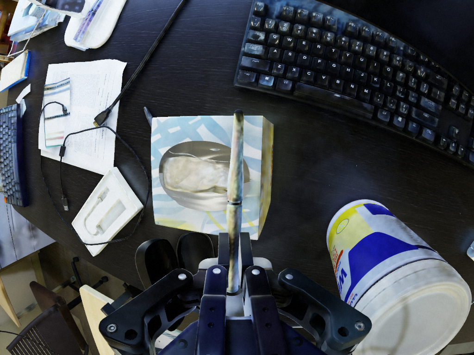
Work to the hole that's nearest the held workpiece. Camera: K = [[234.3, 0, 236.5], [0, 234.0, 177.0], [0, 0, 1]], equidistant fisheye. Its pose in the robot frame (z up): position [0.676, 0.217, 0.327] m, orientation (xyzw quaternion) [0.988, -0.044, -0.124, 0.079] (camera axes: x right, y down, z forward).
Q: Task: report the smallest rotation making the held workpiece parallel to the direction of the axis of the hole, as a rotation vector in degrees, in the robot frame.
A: [2, 0, 10]
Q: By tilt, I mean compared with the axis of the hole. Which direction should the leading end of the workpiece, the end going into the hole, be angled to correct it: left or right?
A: right
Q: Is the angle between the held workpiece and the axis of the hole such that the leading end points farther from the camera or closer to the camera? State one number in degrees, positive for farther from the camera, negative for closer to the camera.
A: 1.2
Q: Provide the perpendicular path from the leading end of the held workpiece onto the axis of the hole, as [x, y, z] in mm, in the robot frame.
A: [1.5, 0.0, -0.8]
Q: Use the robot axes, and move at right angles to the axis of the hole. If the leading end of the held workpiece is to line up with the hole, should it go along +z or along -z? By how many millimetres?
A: 0.8 mm -z
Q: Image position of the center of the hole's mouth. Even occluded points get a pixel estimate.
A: (233, 290)
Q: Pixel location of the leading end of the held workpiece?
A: (231, 289)
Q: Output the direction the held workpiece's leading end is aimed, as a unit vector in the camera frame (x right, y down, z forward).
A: [-0.04, 0.99, 0.14]
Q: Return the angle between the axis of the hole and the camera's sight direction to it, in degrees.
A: 54.8
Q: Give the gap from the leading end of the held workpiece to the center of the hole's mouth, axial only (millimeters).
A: 1.1
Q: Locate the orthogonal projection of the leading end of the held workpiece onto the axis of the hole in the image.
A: (233, 289)
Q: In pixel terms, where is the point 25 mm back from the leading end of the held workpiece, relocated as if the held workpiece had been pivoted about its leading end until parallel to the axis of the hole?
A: (226, 264)
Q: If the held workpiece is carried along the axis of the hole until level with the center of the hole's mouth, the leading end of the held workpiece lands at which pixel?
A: (231, 290)
